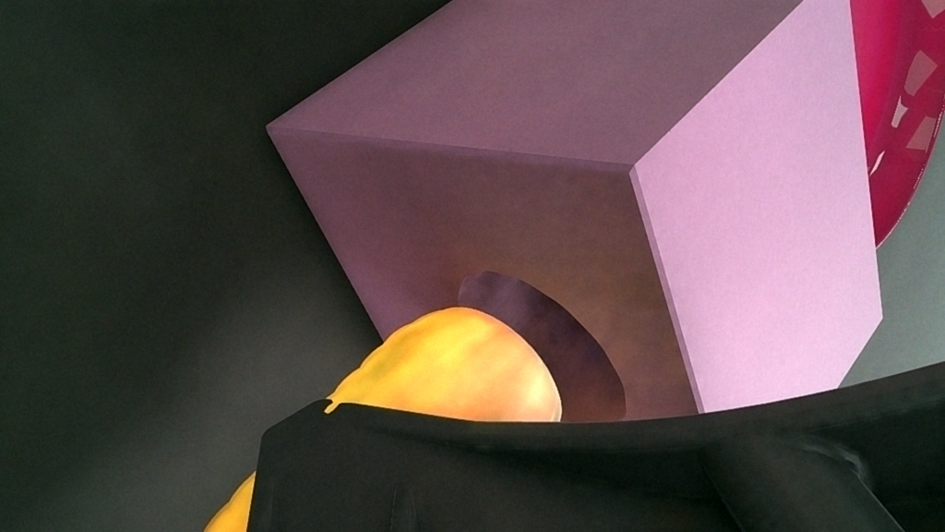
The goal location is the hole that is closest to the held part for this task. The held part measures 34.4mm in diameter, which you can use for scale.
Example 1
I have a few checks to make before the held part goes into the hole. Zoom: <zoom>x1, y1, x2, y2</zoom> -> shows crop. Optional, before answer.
<zoom>370, 132, 770, 532</zoom>
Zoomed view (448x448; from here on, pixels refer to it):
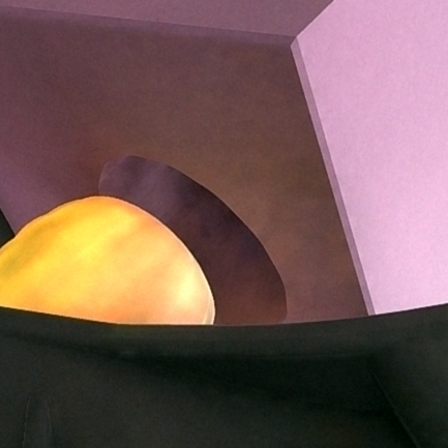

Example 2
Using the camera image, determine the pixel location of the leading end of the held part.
[170, 236]

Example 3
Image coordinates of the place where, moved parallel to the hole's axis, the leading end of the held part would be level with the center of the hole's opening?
[178, 227]

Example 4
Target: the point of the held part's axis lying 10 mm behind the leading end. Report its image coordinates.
[126, 281]

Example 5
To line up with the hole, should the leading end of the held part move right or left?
Right

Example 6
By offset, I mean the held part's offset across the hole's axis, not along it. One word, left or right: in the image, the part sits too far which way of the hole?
left

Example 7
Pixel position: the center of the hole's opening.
[187, 249]

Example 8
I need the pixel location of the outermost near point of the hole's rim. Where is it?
[229, 207]

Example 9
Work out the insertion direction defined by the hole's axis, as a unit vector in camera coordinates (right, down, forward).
[0.65, -0.60, 0.46]

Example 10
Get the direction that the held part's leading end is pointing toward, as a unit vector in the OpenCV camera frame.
[0.69, -0.67, 0.26]

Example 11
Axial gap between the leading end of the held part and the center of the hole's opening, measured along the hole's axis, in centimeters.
0.20 cm

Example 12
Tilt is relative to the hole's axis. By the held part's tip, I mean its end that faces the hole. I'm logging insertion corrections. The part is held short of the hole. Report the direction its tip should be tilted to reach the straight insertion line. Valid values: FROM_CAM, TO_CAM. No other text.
FROM_CAM

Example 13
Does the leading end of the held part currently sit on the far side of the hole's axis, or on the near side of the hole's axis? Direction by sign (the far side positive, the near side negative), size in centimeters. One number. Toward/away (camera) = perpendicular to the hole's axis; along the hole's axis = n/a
-0.33

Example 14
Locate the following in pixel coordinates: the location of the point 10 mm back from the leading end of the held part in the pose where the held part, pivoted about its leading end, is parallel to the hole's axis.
[129, 279]

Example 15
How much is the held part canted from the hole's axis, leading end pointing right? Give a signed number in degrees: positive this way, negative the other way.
0.4
